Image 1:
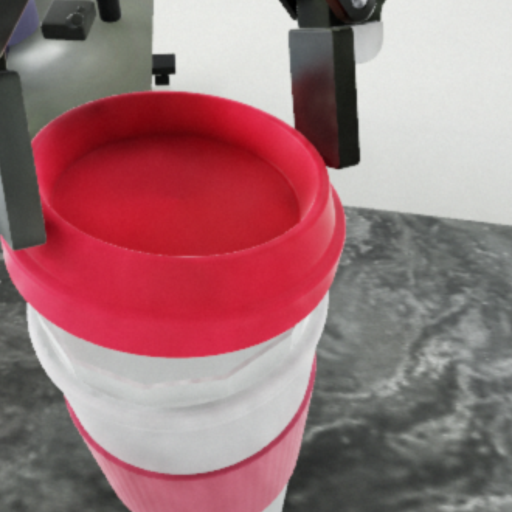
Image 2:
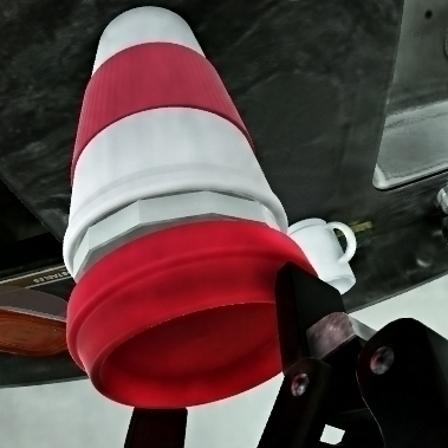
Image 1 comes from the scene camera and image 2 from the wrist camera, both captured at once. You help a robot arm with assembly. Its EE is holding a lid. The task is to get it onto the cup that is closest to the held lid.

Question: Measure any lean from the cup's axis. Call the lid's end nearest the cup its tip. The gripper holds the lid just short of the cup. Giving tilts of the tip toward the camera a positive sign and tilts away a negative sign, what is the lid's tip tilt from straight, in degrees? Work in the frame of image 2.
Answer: -12°

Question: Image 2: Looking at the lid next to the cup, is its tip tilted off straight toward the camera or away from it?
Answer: Its tip is tilted off away from the camera.

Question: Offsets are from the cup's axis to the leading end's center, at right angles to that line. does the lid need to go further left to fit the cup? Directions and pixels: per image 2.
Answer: yes

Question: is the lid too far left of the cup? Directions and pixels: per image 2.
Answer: no

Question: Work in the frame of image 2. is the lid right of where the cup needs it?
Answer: yes

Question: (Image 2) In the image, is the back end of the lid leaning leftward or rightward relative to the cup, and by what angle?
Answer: Rightward, 4°

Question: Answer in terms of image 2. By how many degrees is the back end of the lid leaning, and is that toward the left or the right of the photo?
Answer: 4°, toward the right.
